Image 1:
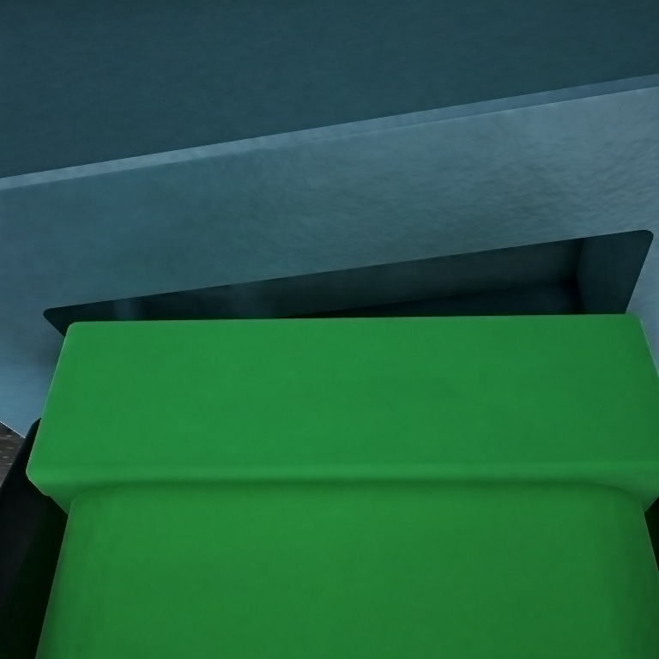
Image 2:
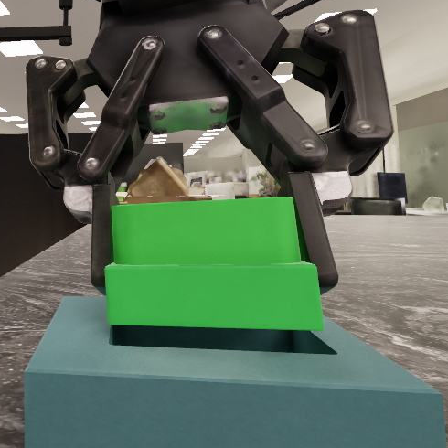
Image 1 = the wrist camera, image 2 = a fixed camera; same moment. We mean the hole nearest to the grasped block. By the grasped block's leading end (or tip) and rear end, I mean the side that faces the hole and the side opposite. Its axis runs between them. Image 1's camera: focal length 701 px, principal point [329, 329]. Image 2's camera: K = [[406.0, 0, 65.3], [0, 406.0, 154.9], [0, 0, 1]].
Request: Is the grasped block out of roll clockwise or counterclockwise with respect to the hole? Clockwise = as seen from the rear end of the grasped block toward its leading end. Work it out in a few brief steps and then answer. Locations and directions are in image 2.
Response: Across its leading end, its midline runs from [114, 314] to [309, 318]
Matched to the hole, that would run from [113, 316] to [305, 315]
So it's rolled about 8° clockwise
Final answer: clockwise
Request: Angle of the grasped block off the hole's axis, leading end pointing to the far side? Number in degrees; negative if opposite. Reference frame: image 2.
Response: -5
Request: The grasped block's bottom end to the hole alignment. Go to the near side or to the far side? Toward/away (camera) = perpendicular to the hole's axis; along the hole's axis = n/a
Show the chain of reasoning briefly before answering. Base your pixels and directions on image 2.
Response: Image 2: leading end at [206, 316], hole at [207, 329]
Image 1: leading end at [351, 389], hole at [352, 348]
Let g be the gap along the axis, d the offset away from image 2's camera, and s the offset to the right in image 2
s ≈ -0.4 mm
In image 2 it looks 4.0 mm out along the axis: 0.95 g + 0.32 d = 4.0
In image 1 it looks 5.2 mm out along the axis: 0.88 g - 0.48 d + 0.03 s = 5.2
Solving: g = 4.9 mm, d = -1.9 mm
Final answer: far side
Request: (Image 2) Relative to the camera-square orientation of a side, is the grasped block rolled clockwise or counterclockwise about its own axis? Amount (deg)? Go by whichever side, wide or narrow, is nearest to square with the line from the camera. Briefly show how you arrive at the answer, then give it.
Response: Across its leading end, its midline runs from [114, 314] to [309, 318]
Square to the camera, that would run from [115, 313] to [310, 319]
So it's rolled about 2° counterclockwise
Final answer: 2 deg counterclockwise
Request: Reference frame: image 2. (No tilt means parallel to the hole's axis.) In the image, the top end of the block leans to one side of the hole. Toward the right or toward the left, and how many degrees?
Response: Toward the left, 3°
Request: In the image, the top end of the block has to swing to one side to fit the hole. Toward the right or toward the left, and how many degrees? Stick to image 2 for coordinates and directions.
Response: Toward the right, 3°
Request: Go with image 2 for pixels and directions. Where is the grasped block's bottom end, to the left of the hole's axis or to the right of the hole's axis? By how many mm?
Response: 0.4 mm left
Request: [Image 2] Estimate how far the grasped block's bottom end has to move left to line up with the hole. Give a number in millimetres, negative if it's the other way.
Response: -0.4
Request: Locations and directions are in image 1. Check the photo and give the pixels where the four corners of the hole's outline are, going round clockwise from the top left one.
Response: [37, 310], [657, 227], [600, 377], [155, 426]
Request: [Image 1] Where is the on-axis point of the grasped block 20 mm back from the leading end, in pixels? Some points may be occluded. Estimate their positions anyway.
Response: [352, 545]
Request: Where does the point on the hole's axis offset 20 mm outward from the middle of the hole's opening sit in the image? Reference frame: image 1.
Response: [363, 502]
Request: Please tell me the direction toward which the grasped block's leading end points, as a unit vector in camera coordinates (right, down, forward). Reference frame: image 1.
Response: [0.01, -0.82, 0.58]
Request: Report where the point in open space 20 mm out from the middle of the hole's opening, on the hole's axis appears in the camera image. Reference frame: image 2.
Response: [205, 270]
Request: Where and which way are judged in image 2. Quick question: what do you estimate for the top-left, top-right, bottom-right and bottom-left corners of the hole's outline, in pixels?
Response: [111, 310], [290, 315], [339, 354], [108, 344]
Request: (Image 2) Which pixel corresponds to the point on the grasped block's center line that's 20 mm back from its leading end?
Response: [201, 256]
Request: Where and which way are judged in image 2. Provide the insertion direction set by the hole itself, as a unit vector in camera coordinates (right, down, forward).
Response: [0.01, 1.00, -0.07]
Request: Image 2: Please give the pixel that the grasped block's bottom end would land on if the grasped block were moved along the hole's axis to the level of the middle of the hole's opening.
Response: [206, 331]
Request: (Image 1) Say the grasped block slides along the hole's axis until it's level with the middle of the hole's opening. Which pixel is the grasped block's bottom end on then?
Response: [349, 355]
